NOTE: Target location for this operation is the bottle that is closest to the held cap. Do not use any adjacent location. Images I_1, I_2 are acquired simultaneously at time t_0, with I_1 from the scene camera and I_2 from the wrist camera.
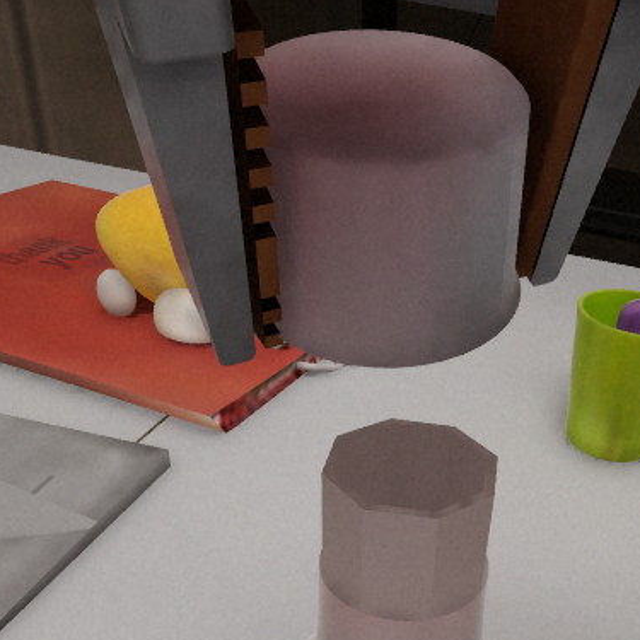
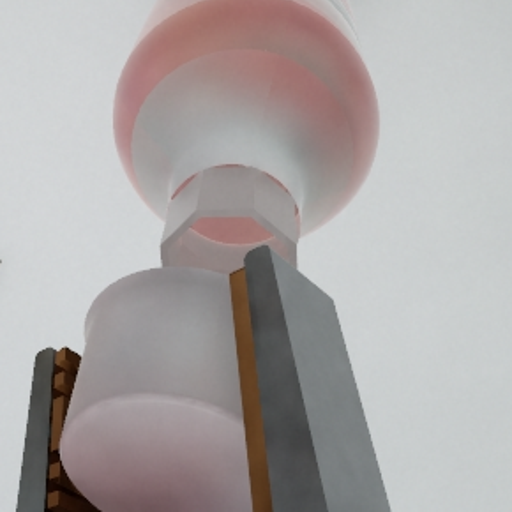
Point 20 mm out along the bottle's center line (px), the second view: [221, 332]
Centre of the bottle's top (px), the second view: [227, 269]
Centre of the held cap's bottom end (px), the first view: [387, 281]
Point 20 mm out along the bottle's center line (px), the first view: [422, 327]

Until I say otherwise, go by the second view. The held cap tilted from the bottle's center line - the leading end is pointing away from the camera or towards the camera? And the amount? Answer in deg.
13 deg towards

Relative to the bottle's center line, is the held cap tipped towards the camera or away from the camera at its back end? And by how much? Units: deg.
13 deg away
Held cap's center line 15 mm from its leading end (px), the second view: [177, 429]
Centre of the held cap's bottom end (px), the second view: [188, 347]
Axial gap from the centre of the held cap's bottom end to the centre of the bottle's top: 0.025 m
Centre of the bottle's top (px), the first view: [412, 464]

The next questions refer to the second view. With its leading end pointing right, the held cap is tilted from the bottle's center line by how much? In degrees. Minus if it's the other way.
0
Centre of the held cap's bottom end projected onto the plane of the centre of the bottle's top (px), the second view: [201, 267]
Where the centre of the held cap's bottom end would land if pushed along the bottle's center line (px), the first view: [380, 457]
